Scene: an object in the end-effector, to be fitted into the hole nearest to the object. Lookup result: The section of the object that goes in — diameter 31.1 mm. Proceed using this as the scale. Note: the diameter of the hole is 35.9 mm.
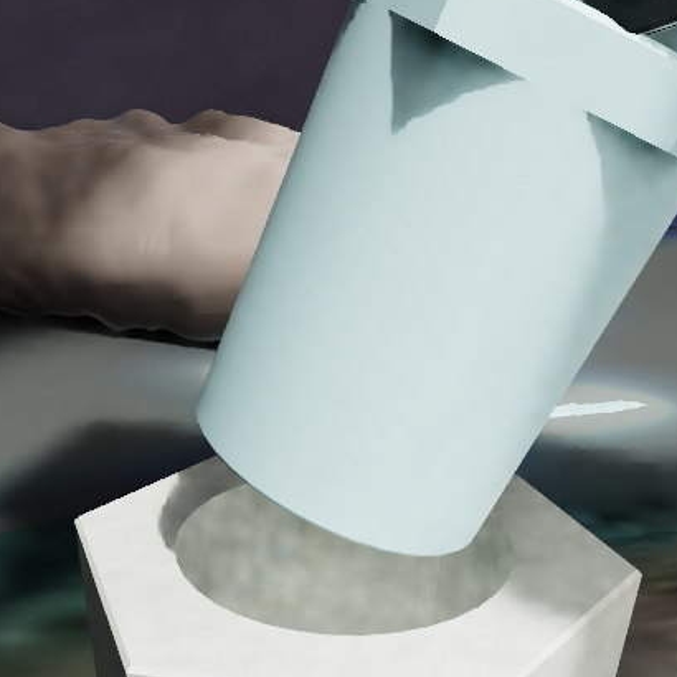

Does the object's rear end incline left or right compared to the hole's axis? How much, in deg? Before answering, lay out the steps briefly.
Lower end at (337,465)
30 mm back along its center line: (489,162)
If it were straight, that would be at (350,131)
The difference has a component of 141.5 px right
At about 12.03 px/mm, that's 141.5 / 12.03 = 11.8 mm
Its rear end leans asin(11.8 / 30) = 23° that way, so its lower end points left
=> 23° right
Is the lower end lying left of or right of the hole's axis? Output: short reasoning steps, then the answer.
Lower end at (337,465), hole at (342,541)
Gap along the axis ≈ 8.7 mm
Pushed straight in, it lands at (334,540)
Its miss has a component of 7.8 px left
Scale that way ≈ 9.33 px/mm
Offset = 7.8 / 9.33 = 0.8 mm
=> Left
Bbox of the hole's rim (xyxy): [175, 470, 513, 635]
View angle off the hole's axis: 61°
